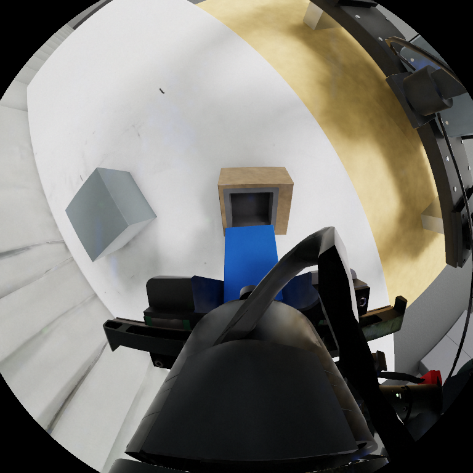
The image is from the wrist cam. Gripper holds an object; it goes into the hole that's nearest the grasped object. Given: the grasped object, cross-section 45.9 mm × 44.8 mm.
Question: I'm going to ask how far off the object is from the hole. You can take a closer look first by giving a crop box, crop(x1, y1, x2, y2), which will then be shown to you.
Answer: crop(130, 140, 300, 310)
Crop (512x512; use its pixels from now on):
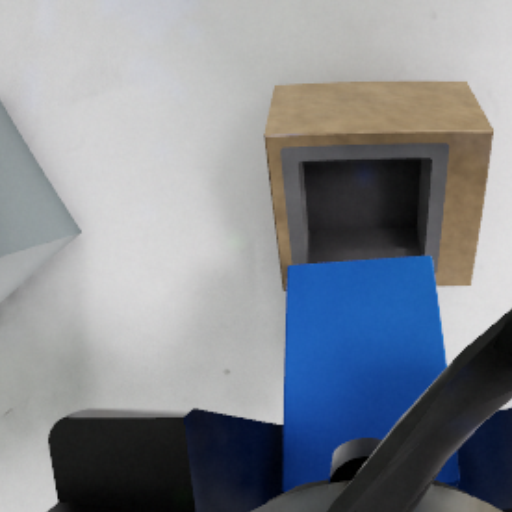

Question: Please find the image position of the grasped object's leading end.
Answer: (363, 299)

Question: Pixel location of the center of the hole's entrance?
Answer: (365, 215)

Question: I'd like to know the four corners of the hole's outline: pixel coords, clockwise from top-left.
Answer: (297, 161), (432, 158), (424, 263), (306, 266)

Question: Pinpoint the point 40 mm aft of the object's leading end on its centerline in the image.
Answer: (368, 410)

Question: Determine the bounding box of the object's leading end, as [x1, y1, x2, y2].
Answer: [286, 254, 432, 336]

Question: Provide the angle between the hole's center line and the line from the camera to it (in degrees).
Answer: 35°

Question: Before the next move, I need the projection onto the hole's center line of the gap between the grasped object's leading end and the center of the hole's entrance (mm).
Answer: 29 mm

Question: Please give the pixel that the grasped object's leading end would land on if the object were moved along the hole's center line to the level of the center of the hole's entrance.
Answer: (359, 246)

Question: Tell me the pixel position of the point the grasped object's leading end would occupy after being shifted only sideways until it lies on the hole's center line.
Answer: (370, 267)

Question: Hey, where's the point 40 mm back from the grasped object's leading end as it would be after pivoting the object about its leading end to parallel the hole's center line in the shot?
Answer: (368, 394)

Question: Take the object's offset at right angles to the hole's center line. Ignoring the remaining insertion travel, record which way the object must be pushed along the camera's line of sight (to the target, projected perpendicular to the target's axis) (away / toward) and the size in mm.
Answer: Toward, 14 mm

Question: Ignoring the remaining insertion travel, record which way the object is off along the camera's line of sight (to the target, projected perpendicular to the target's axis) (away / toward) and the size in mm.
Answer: Away, 14 mm

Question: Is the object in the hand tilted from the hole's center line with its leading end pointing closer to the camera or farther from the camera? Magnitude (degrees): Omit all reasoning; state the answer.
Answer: closer, 14°

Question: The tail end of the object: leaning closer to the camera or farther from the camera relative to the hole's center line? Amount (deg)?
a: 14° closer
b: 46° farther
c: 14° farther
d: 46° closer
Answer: c

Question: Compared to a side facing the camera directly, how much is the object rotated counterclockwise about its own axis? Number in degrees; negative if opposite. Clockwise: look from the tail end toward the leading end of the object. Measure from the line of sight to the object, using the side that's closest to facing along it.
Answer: 1

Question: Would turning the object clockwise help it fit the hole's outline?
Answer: Yes.

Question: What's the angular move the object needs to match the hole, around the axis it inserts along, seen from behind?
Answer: 4 degrees clockwise

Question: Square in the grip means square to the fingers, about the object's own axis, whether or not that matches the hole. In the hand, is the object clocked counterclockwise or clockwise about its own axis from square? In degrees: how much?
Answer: counterclockwise, 1°

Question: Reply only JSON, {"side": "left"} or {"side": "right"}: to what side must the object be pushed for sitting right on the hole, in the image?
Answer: {"side": "right"}

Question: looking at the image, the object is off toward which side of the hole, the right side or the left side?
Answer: the left side
